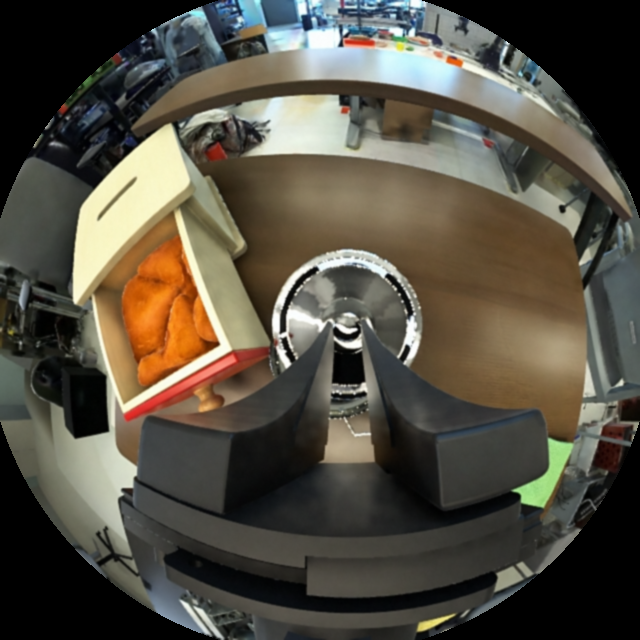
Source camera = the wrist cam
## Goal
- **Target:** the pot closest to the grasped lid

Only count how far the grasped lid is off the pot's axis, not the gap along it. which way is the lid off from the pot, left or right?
right
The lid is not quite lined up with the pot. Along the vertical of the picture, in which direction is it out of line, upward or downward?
Upward
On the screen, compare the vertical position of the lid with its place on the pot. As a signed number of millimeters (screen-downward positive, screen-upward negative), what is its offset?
-16 mm
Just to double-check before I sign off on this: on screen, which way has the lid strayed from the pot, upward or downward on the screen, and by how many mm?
Upward, 16 mm
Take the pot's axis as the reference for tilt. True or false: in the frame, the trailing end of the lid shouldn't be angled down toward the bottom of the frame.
True
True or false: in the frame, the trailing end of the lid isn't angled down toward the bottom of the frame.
False
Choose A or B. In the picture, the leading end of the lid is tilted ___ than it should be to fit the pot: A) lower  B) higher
B
